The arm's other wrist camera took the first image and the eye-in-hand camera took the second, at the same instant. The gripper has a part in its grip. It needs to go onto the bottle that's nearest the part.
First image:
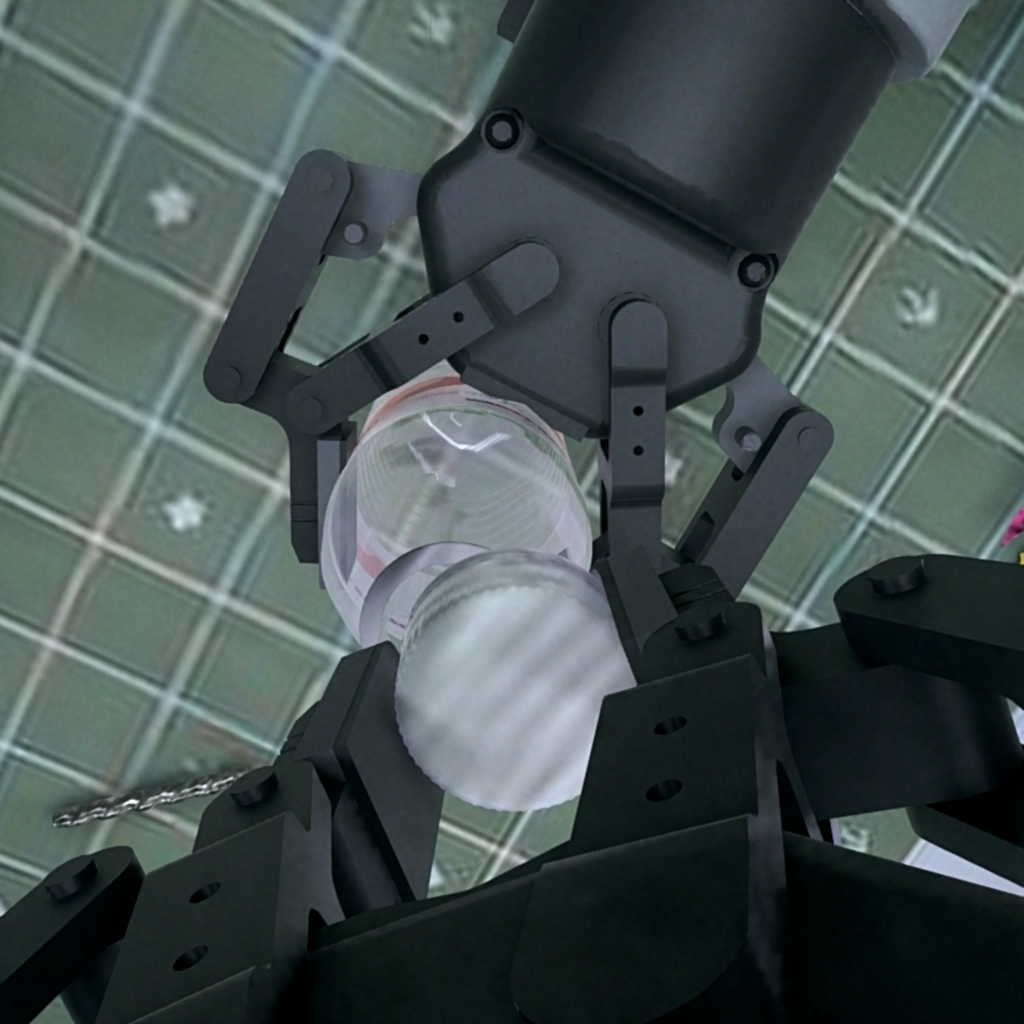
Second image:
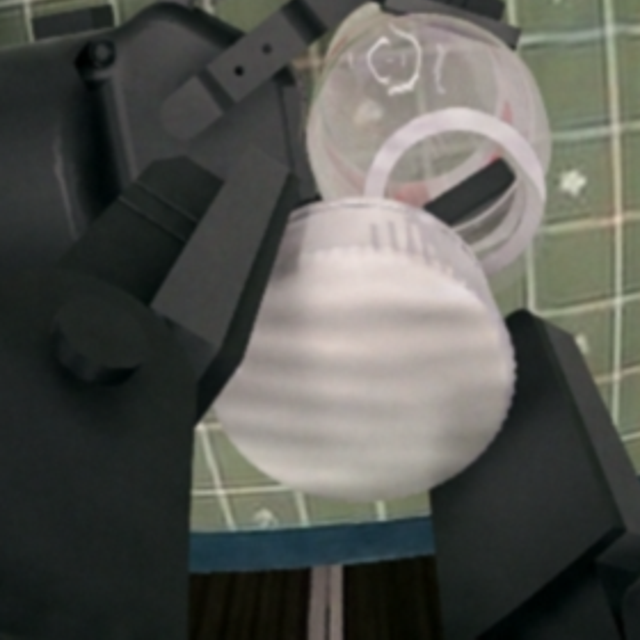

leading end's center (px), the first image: [514, 654]
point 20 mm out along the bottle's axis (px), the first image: [449, 679]
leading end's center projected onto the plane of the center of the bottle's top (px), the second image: [356, 204]
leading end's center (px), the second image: [359, 320]
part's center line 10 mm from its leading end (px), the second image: [360, 363]
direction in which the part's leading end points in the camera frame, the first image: [-0.03, -0.28, 0.96]
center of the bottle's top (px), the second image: [456, 200]
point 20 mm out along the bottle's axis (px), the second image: [474, 241]

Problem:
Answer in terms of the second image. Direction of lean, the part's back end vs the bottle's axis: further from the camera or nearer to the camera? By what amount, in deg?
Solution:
0.0°
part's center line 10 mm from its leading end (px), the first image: [516, 685]
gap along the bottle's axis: 43.6 mm
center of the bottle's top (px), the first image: [452, 631]
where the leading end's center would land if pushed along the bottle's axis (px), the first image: [507, 553]
